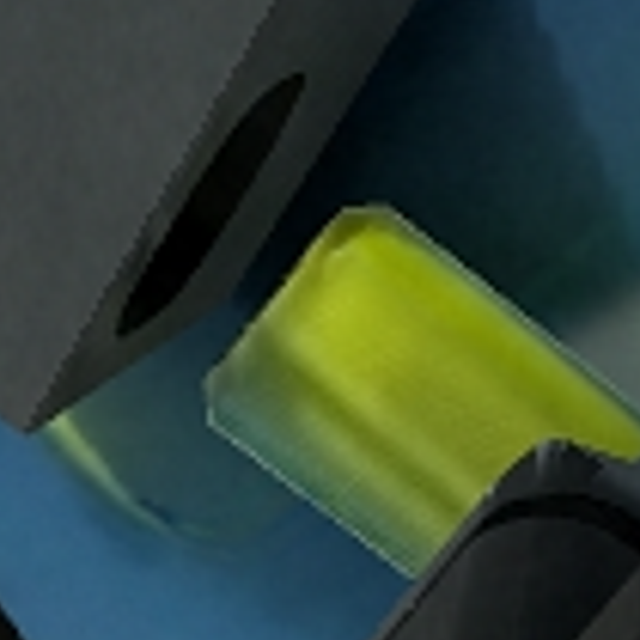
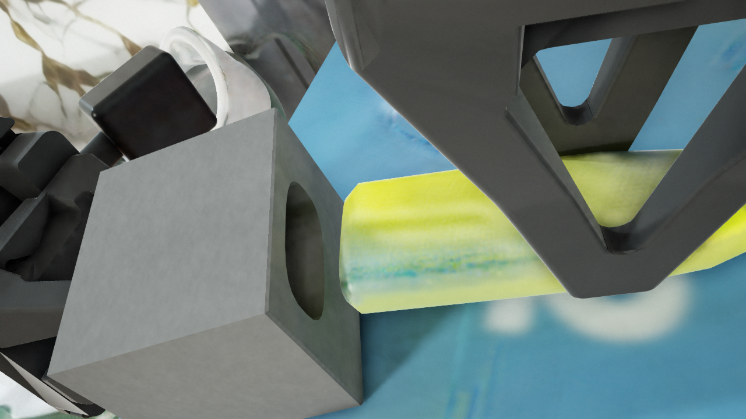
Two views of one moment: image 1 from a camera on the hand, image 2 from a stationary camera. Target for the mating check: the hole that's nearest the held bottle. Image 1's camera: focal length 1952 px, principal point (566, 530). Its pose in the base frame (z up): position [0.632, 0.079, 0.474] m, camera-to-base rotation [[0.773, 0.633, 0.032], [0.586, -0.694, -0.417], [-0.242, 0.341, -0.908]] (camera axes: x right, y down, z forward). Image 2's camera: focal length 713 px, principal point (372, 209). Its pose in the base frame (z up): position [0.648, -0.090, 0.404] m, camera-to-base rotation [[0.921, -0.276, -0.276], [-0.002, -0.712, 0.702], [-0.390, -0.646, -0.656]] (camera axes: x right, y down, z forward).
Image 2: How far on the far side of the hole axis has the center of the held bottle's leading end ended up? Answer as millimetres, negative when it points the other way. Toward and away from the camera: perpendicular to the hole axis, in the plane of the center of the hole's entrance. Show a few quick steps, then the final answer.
Image 2: leading end at (346, 248), hole at (305, 248)
Image 1: leading end at (271, 296), hole at (209, 208)
Let g be the gap along the axis, d the offset away from image 2's camera, and s the offset downward in image 2
s ≈ 2.5 mm
In image 2 it looks 7.7 mm out along the axis: 0.93 g + 0.36 d = 7.7
In image 1 it looks 2.9 mm across the axis (down is positive): -0.93 d + 0.36 s = 2.9
Solving: g = 9.1 mm, d = -2.2 mm
So: -2.2
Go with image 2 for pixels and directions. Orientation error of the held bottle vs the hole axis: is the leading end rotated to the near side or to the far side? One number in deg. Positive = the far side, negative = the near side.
-4
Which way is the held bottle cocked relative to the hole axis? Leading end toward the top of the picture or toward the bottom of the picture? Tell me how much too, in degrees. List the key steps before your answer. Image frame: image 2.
Leading end at (346, 248)
50 mm back along its center line: (610, 218)
If it were straight, that would be at (601, 171)
The difference has a component of 48.2 px toward the bottom of the picture
At about 5.53 px/mm, that's 48.2 / 5.53 = 8.7 mm
Its back end leans asin(8.7 / 50) = 10° that way, so its leading end points toward the top of the picture
So: 10° up
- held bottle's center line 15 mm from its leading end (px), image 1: (398, 396)
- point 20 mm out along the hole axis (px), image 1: (381, 344)
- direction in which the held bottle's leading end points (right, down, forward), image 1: [-0.77, -0.60, -0.21]
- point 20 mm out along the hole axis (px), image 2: (397, 219)
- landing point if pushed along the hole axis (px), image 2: (305, 261)
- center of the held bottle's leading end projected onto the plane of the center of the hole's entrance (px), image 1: (193, 235)
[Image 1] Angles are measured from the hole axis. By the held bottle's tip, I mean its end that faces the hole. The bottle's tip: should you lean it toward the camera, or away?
away
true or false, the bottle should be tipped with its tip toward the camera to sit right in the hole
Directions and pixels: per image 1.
false
